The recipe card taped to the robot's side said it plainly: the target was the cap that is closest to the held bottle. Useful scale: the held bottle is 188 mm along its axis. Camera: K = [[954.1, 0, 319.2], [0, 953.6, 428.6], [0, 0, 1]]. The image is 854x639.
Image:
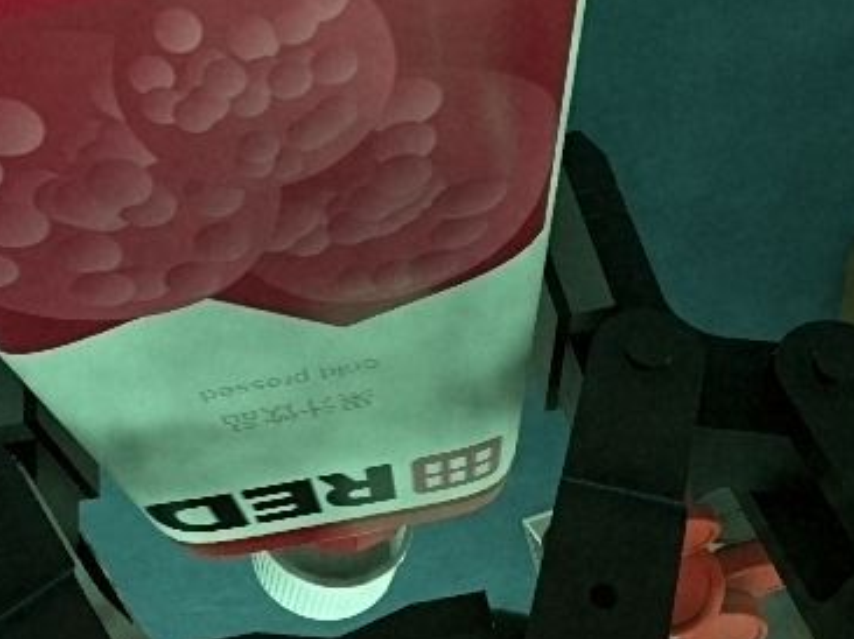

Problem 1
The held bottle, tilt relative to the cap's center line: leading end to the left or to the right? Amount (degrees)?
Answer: 11° right
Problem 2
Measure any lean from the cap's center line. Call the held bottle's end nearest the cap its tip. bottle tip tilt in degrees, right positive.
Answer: 11
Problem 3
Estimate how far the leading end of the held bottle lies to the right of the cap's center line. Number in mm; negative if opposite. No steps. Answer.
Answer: 0.7
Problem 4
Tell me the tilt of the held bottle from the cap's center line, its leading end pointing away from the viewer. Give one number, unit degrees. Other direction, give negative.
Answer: 13
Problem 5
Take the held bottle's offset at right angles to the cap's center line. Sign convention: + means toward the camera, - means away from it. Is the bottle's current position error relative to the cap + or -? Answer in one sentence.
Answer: The error is +.
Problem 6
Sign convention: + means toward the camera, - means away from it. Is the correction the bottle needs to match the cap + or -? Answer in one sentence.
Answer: The correction is -.
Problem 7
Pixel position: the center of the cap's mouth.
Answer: (333, 511)
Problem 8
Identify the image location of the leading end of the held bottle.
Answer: (346, 479)
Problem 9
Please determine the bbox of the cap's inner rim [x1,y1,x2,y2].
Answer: [261, 451, 406, 579]
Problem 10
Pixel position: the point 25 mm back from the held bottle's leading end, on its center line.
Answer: (333, 434)
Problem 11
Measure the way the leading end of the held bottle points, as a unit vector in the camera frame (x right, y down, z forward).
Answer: [0.13, 0.40, 0.91]
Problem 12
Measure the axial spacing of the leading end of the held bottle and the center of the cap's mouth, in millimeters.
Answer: 18.1
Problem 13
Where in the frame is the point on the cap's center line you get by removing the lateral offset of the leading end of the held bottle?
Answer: (344, 473)
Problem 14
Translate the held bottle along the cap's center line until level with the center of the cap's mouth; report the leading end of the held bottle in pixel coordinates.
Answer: (335, 517)
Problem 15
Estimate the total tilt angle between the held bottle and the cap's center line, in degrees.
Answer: 17
